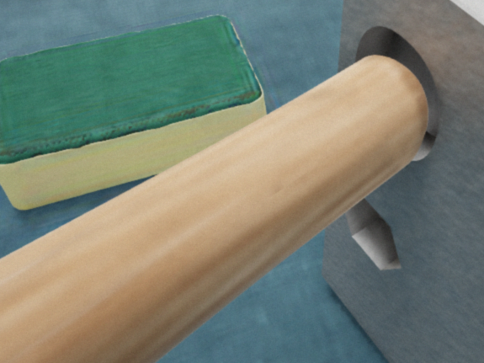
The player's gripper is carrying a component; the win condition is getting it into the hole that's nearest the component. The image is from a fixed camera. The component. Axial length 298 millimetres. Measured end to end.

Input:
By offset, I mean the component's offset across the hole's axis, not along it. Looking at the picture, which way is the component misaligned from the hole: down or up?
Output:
Down
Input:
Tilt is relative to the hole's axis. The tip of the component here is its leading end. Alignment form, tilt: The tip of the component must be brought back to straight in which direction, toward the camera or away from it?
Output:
The tip must be brought back 16° toward the camera.
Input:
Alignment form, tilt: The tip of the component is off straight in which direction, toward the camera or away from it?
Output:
The tip is off straight by 16° away from the camera.
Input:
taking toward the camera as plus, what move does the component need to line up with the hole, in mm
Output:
-1.7 mm
